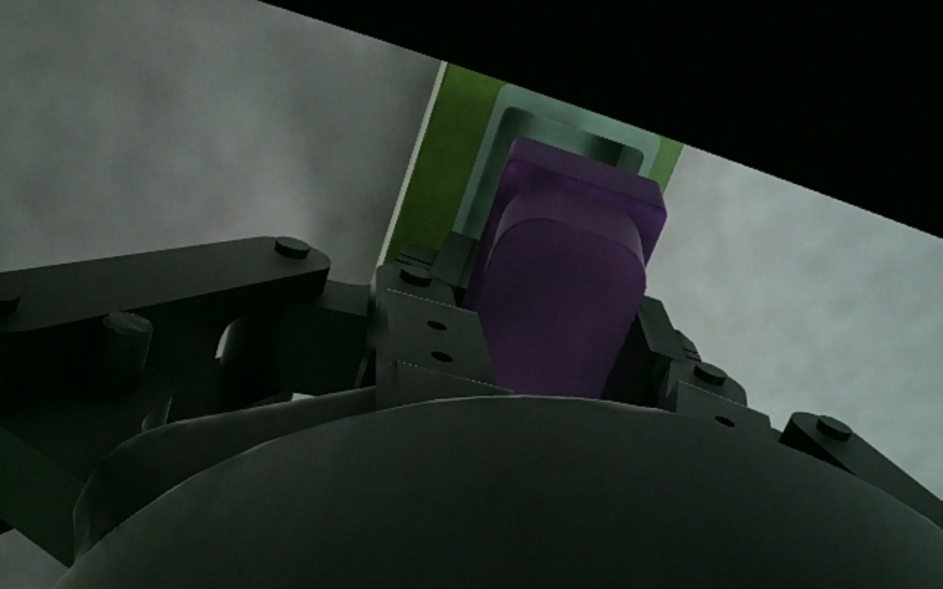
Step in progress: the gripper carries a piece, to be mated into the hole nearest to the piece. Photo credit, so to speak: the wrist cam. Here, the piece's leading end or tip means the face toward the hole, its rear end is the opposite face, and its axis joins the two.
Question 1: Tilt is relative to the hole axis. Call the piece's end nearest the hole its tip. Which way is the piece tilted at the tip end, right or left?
Right
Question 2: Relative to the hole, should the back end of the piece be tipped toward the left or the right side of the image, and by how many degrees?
Toward the right side, 10 degrees
